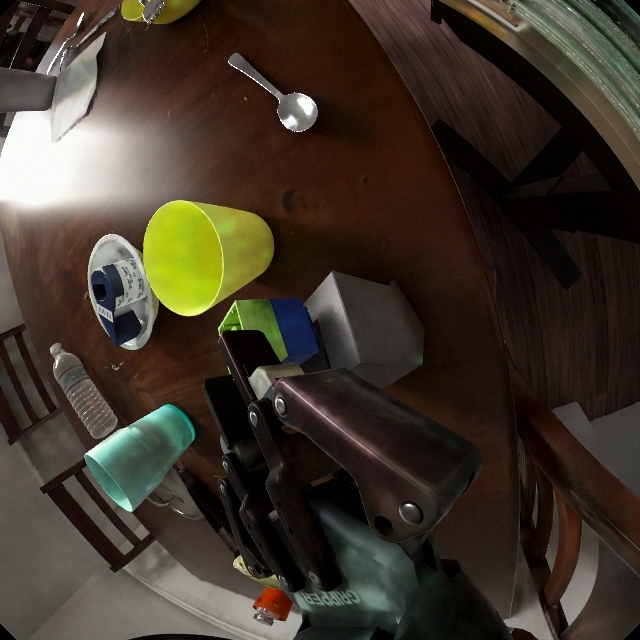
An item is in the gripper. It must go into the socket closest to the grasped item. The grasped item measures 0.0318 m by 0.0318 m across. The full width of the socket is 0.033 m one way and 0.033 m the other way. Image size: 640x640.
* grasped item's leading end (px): [302, 335]
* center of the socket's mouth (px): [309, 356]
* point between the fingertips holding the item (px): [227, 358]
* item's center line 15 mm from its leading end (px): [279, 337]
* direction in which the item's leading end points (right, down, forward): [0.78, -0.07, 0.62]
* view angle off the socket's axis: 57°
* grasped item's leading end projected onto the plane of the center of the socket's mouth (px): [312, 336]
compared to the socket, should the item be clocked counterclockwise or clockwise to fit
counterclockwise
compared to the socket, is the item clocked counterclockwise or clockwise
clockwise
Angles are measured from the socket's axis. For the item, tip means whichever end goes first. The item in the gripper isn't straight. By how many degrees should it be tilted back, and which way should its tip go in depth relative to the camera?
4°, tip toward the camera
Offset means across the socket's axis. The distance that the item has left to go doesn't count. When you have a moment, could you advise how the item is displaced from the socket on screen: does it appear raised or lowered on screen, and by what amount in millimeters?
Raised, 12.1 mm
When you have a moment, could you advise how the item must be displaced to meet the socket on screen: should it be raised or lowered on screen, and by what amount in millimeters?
Lowered, 12.1 mm
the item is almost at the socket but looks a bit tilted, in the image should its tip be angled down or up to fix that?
its tip should be angled down.
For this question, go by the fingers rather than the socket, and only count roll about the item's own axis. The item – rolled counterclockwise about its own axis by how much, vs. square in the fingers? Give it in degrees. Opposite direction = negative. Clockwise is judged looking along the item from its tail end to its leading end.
-19
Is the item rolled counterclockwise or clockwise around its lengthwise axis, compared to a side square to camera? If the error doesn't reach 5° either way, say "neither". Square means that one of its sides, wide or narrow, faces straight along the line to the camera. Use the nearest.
counterclockwise
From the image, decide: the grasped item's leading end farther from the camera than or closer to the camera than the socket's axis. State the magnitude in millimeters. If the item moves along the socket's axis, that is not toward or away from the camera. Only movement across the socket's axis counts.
1.7 mm closer
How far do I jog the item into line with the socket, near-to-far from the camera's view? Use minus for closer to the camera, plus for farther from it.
+1.7 mm
